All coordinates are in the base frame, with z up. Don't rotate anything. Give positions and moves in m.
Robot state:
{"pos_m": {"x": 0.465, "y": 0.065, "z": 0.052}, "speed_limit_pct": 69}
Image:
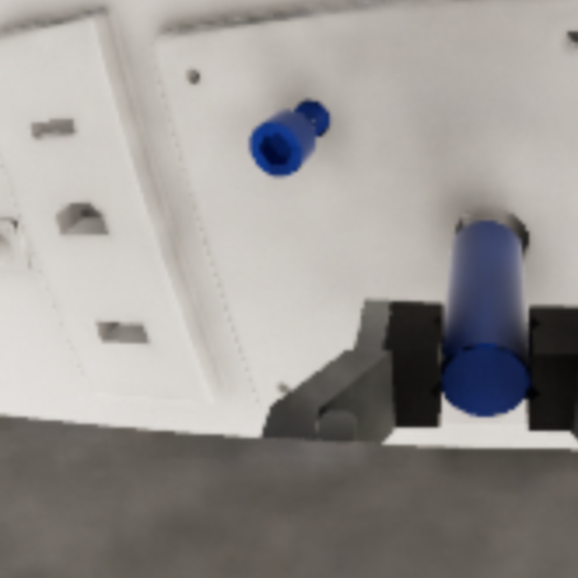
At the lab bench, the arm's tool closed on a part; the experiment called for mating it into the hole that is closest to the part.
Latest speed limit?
69%

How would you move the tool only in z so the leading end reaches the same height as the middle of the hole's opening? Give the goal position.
{"x": 0.465, "y": 0.065, "z": 0.047}
